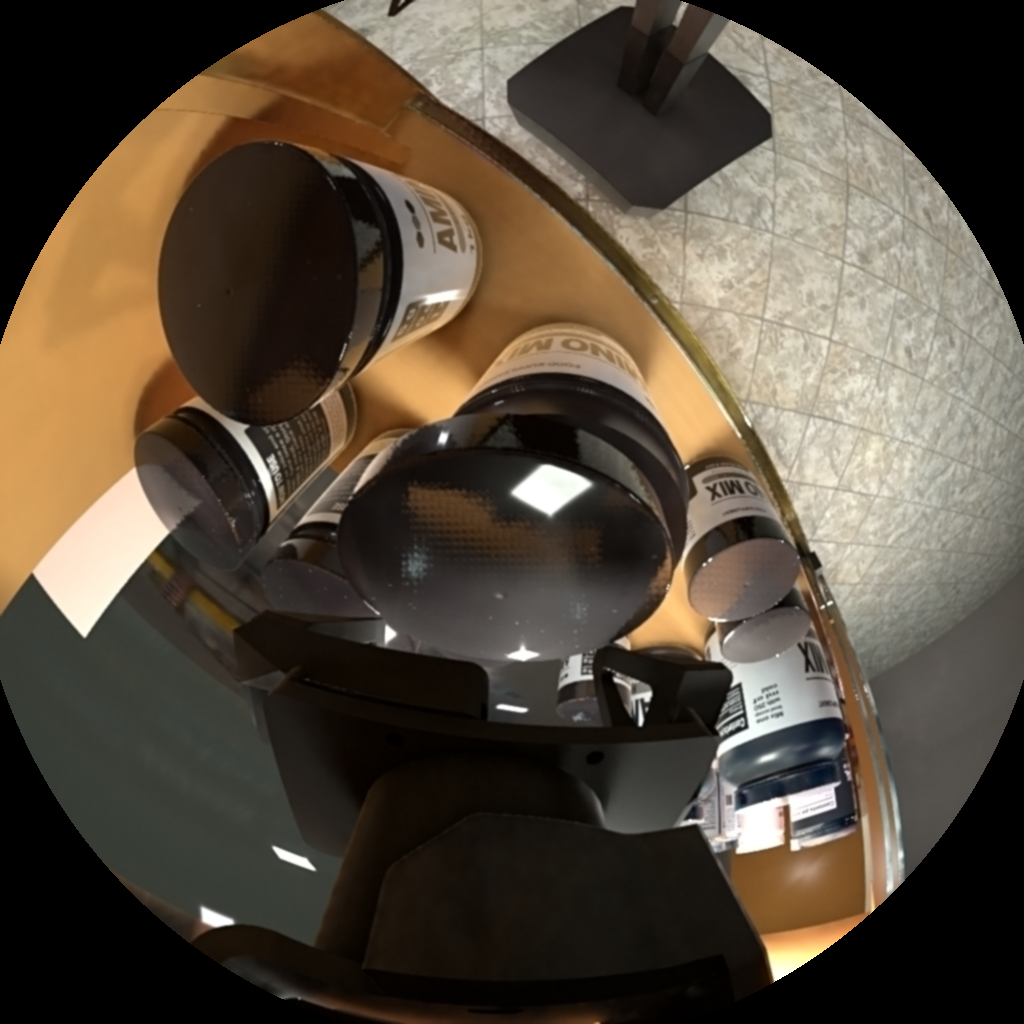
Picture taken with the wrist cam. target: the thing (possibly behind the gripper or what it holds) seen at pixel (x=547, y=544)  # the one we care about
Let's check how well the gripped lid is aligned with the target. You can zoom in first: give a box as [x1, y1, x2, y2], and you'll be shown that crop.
[230, 230, 760, 760]
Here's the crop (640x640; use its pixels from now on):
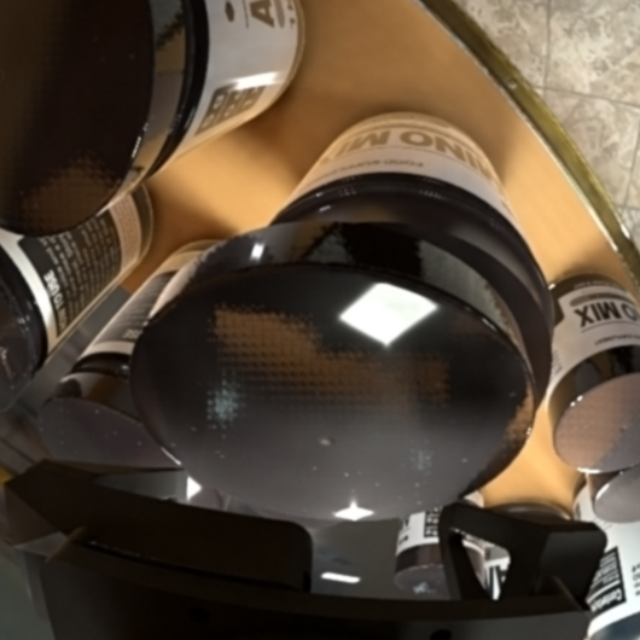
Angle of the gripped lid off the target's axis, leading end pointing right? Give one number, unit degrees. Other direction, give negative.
-6
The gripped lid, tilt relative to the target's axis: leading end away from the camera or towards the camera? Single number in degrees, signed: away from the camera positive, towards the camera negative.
-5
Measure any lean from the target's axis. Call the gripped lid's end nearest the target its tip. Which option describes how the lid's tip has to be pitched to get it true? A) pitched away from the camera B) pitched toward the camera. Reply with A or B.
A
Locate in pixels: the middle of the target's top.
[383, 379]
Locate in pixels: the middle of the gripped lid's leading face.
[332, 391]
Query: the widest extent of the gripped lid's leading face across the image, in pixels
376 px
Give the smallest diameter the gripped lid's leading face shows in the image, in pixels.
260 px
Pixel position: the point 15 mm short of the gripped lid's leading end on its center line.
[328, 428]
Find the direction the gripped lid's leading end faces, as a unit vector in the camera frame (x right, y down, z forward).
[0.07, -0.69, 0.72]
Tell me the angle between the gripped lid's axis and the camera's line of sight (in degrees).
51°
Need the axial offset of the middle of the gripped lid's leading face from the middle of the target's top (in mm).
10 mm
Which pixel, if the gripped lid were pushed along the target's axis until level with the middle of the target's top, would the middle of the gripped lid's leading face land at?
[337, 370]
